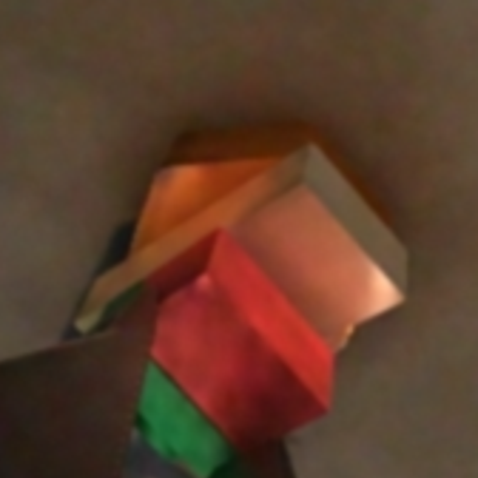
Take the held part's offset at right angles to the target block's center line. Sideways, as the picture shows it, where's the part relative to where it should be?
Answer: Too far left

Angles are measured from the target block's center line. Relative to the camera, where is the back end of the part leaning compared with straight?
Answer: Toward the camera
